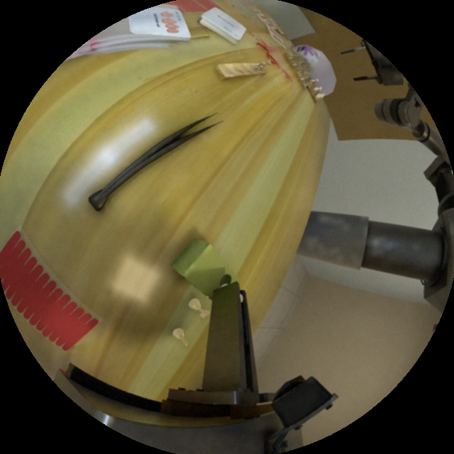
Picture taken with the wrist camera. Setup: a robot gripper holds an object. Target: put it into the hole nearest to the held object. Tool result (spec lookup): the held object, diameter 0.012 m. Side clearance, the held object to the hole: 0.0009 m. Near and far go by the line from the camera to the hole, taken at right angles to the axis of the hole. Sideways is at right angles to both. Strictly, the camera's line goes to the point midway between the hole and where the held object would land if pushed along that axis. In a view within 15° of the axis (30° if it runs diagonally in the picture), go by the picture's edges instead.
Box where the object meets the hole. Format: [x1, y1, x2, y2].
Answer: [180, 240, 280, 340]
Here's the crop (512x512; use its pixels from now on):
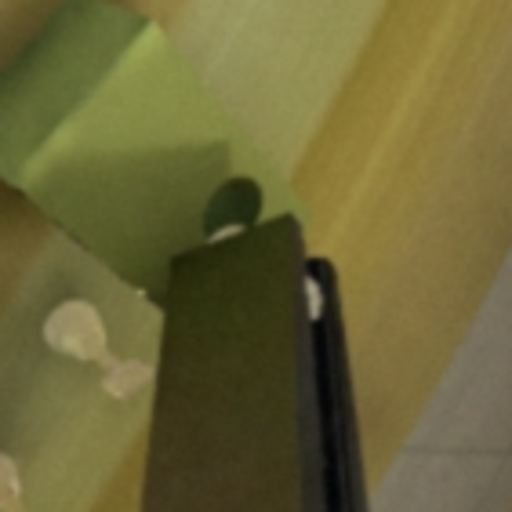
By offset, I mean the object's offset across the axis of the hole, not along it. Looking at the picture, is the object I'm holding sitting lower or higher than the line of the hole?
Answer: lower
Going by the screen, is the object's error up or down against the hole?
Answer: The error is down on the screen.
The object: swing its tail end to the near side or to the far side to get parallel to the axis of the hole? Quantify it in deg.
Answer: Far side, 8 degrees
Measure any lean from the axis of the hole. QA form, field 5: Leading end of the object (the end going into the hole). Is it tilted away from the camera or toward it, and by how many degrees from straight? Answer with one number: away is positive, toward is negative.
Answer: 8°
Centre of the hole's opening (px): (233, 211)
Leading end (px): (228, 256)
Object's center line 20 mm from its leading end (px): (297, 299)
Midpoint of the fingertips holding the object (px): (254, 268)
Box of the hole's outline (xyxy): [203, 176, 262, 246]
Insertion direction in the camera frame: [-0.64, -0.13, 0.76]
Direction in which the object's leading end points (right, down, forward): [-0.56, -0.04, 0.83]
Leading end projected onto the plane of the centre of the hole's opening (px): (217, 249)
